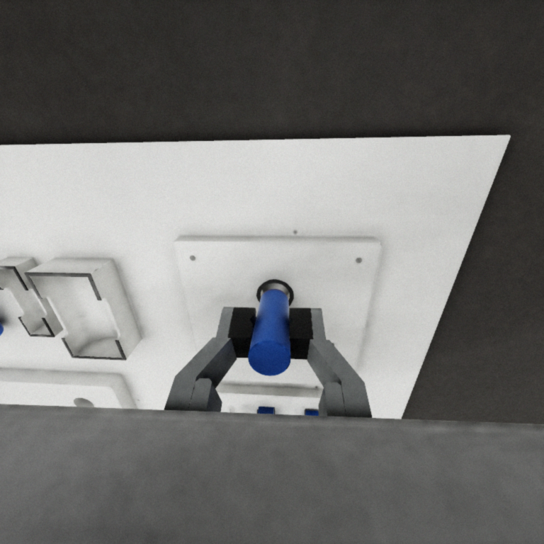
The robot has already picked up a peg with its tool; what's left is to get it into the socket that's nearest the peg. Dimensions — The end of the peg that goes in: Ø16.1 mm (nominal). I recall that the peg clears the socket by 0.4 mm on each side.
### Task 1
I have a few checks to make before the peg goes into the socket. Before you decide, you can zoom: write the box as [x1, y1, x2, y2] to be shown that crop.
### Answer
[190, 250, 350, 410]
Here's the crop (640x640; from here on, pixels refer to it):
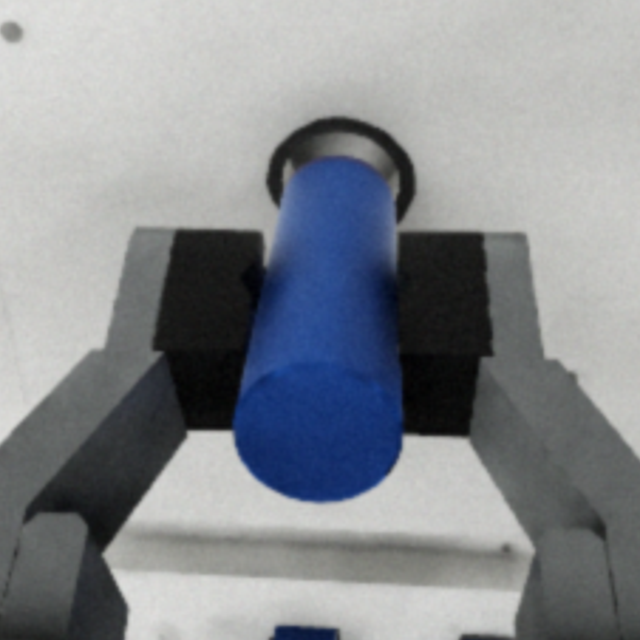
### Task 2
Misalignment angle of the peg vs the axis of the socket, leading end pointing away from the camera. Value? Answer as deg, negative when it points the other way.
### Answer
9
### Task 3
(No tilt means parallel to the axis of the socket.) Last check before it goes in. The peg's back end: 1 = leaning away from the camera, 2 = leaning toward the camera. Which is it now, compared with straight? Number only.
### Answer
2
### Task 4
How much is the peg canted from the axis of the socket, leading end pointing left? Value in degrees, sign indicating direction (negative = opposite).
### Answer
0
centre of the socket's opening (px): (340, 182)
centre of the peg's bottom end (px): (338, 205)
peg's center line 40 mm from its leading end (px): (321, 377)
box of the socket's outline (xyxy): [282, 132, 399, 229]
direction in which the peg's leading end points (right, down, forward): [0.05, -0.33, 0.94]
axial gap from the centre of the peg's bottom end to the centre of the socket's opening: 6 mm
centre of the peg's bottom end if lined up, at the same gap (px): (338, 206)
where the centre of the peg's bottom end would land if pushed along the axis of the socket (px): (340, 181)
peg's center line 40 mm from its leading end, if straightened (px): (314, 424)
